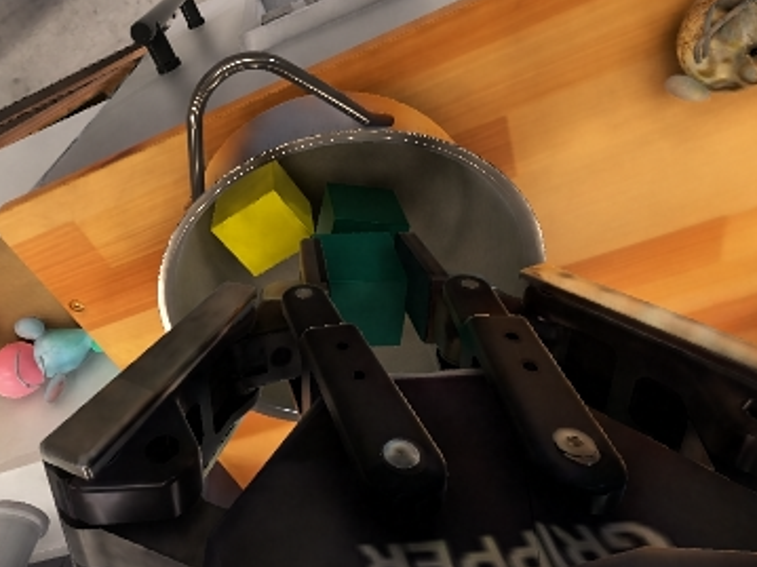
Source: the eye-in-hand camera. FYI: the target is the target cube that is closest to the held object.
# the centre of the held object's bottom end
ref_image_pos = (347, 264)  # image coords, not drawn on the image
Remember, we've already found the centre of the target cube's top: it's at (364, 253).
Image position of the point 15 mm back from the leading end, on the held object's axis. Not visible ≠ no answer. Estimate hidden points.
(354, 289)

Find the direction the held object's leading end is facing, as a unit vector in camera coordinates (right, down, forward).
[-0.04, -0.51, 0.86]

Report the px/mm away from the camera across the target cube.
2.0

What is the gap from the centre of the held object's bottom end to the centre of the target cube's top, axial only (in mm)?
4.4 mm

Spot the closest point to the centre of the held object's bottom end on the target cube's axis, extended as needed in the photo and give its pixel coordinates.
(366, 260)

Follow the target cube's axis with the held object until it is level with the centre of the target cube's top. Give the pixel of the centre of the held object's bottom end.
(345, 258)

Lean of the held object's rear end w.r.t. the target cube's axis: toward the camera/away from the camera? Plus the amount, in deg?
Toward, 2°

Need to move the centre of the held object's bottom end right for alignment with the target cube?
Yes

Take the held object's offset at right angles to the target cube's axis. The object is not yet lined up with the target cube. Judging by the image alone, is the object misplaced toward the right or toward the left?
Toward the left

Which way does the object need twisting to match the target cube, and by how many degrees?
Clockwise, 9°

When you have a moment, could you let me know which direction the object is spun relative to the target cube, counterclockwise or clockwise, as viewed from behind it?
Counterclockwise

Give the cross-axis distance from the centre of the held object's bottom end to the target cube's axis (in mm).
7.3 mm
